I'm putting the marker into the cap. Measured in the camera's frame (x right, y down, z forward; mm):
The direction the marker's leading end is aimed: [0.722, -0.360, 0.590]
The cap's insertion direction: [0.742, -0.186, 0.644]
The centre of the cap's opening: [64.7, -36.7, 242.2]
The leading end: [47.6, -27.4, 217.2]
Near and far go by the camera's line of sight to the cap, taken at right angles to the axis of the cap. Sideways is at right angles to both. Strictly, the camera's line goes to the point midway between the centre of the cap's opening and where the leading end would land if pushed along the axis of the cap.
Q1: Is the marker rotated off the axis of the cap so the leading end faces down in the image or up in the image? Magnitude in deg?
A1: 10.4° up
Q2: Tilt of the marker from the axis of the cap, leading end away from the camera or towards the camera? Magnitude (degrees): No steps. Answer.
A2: 2.0° towards
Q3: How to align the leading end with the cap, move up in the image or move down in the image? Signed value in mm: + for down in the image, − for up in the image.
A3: -3.9
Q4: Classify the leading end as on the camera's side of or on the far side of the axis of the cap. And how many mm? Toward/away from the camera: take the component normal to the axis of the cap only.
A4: 7.5 mm to the camera's side
